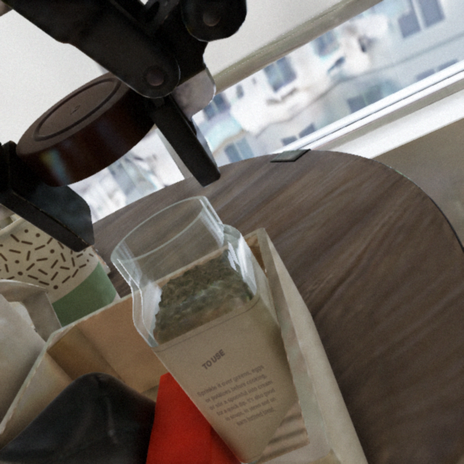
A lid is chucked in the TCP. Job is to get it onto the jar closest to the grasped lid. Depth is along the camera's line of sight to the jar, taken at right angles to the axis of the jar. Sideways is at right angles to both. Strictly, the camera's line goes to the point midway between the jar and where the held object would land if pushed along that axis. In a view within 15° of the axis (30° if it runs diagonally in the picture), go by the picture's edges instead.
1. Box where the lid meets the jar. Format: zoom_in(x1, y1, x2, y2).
zoom_in(0, 40, 270, 310)
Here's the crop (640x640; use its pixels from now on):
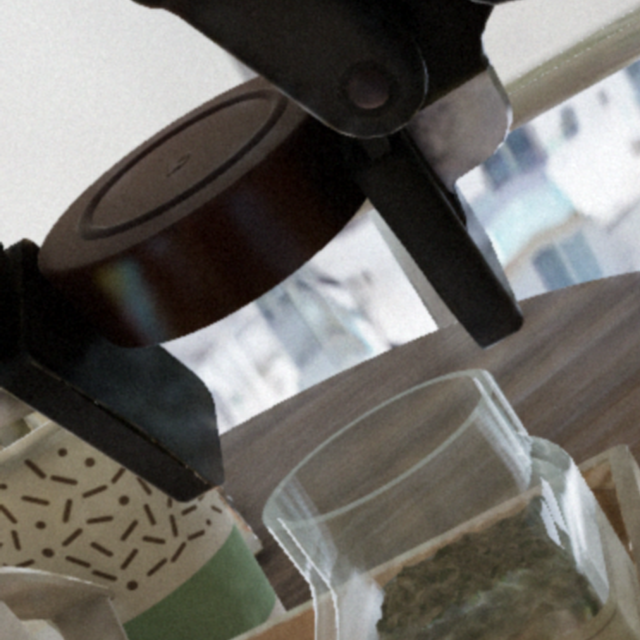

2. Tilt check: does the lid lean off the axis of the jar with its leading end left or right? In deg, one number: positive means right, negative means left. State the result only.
3.9

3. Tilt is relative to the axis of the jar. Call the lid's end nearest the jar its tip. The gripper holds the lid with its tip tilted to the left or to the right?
The tip is tilted to the right.

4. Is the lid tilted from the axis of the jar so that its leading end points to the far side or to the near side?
far side

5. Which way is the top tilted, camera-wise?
Toward the camera.

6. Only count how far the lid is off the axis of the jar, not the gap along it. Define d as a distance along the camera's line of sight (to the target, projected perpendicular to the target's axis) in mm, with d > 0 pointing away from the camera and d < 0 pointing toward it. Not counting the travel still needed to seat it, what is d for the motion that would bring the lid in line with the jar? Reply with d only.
-5.1

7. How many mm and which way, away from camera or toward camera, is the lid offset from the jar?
5.1 mm away from the camera.

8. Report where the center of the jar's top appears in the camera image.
(377, 444)

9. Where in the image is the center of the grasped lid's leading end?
(241, 237)

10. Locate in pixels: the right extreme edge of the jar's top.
(490, 371)

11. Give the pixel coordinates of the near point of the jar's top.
(401, 480)

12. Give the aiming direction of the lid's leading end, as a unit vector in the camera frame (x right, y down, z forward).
[0.42, 0.67, 0.61]

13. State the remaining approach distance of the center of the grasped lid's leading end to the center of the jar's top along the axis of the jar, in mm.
33.4 mm

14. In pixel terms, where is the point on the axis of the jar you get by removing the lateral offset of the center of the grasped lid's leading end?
(240, 239)

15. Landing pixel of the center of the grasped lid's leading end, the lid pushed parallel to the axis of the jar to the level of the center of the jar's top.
(374, 435)

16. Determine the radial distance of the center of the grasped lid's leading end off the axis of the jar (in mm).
5.1 mm
